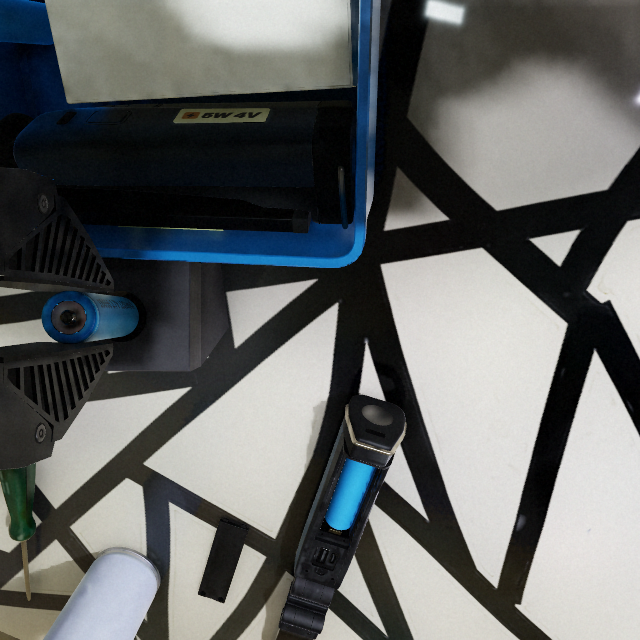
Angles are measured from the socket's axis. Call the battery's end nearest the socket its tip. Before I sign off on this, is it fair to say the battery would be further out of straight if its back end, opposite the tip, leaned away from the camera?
No

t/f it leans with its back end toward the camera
true

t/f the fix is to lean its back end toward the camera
false
